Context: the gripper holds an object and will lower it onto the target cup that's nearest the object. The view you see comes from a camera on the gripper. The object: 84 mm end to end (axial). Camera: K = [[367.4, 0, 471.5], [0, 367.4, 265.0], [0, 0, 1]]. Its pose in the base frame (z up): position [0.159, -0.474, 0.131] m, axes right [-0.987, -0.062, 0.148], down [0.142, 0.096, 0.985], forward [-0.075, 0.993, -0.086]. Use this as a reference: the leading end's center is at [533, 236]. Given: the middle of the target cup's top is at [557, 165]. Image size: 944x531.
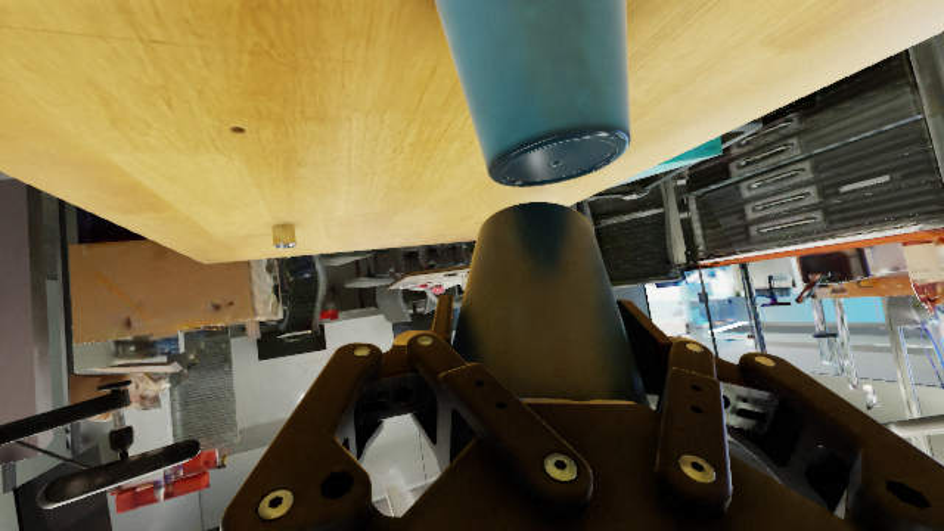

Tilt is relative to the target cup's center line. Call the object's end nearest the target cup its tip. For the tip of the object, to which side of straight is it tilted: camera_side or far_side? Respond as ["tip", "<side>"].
["tip", "far_side"]

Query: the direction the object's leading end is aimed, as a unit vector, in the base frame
[-0.22, 0.41, -0.89]

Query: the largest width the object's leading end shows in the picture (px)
114 px

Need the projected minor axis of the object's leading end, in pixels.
64 px

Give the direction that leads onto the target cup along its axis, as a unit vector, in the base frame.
[0.00, 0.00, -1.00]

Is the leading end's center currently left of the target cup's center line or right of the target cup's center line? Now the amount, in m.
Left, 0.0150 m

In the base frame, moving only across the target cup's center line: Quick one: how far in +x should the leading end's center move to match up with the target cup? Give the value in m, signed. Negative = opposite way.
-0.0046

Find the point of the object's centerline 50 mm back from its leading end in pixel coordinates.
[537, 334]

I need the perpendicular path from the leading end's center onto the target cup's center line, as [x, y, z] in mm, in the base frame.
[-4.6, -36.4, 0.0]

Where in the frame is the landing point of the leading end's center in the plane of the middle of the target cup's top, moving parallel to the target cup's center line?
[526, 193]

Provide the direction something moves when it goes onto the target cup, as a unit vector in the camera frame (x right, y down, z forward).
[-0.15, -0.99, 0.09]

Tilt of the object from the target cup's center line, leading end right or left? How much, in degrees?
Right, 5.0°

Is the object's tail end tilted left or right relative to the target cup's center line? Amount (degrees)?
Left, 5.0°

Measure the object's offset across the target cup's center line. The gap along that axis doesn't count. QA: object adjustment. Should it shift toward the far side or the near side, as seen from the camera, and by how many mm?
Near side, 33.6 mm

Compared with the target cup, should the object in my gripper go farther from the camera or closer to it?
It should go closer to the camera.
